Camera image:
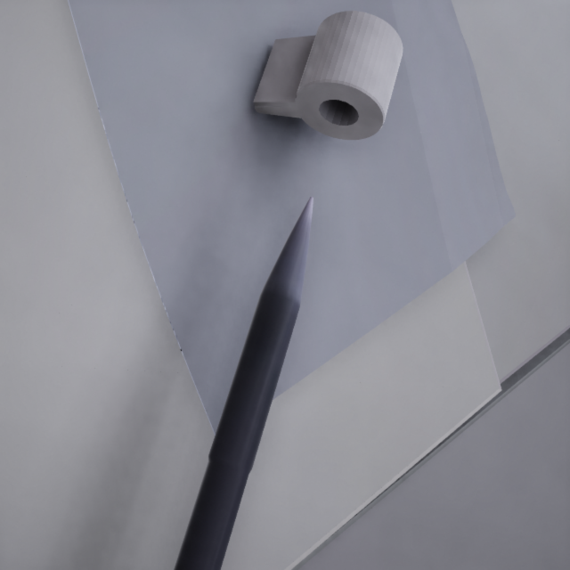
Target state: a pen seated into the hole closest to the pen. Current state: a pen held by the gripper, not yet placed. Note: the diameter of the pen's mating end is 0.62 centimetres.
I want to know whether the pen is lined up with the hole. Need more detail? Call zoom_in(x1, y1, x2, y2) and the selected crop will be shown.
zoom_in(210, 90, 490, 370)
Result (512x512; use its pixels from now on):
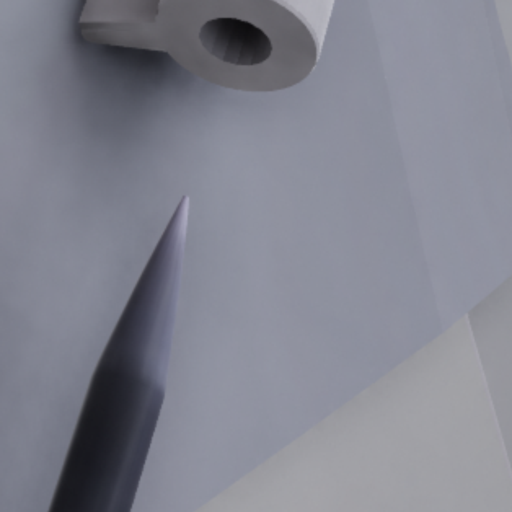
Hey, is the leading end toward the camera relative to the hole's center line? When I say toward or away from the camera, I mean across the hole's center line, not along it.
Yes
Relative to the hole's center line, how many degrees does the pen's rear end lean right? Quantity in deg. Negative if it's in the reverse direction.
0
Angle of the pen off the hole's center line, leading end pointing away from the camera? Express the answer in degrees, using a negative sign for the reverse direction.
0
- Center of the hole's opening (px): (235, 42)
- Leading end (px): (185, 197)
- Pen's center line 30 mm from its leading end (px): (118, 421)
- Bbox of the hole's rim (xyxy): [199, 17, 271, 65]
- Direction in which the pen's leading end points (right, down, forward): [0.27, -0.91, 0.32]
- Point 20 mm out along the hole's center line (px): (196, 171)
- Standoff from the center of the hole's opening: 25.0 mm
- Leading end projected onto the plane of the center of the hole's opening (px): (235, 32)
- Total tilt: 0 degrees
